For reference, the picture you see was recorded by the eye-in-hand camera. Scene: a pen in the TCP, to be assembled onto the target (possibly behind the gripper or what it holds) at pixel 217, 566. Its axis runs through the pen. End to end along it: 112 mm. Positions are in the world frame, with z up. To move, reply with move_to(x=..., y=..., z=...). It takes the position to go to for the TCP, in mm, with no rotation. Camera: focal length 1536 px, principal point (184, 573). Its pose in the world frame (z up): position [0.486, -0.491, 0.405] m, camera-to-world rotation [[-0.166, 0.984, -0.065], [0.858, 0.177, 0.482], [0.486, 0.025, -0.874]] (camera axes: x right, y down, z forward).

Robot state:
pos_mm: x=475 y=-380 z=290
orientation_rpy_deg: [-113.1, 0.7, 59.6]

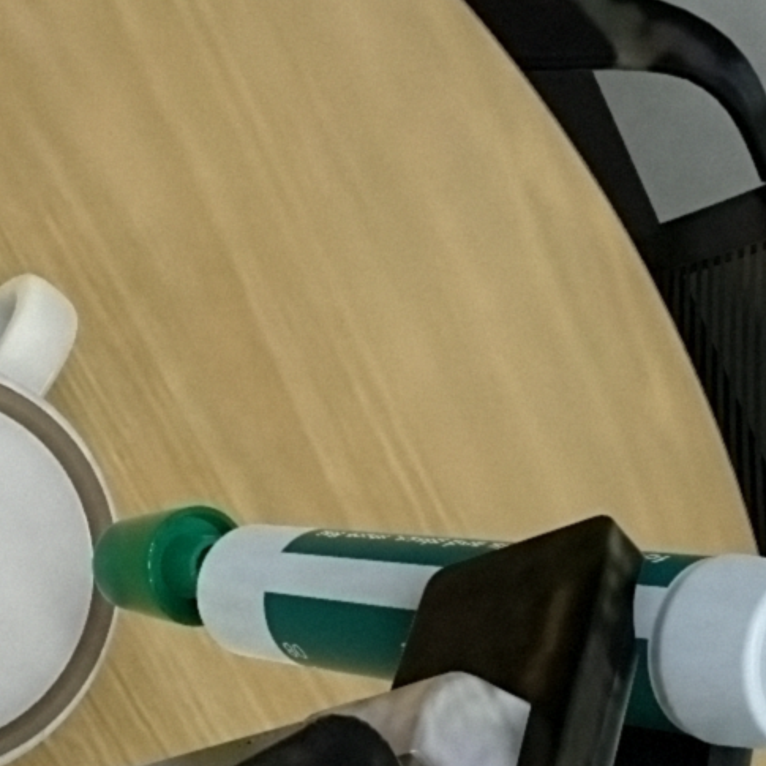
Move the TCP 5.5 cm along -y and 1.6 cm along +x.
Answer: move_to(x=491, y=-435, z=290)
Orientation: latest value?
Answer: [-113.1, 0.7, 59.6]
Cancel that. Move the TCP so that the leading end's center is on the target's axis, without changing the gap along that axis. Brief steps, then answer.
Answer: Now at x=475 y=-380 z=290
Move by x=-4 y=6 z=0
x: 475 - 4 = 471
y: -380 + 6 = -374
z: 290 + 0 = 290
Final answer: move_to(x=471, y=-374, z=290)
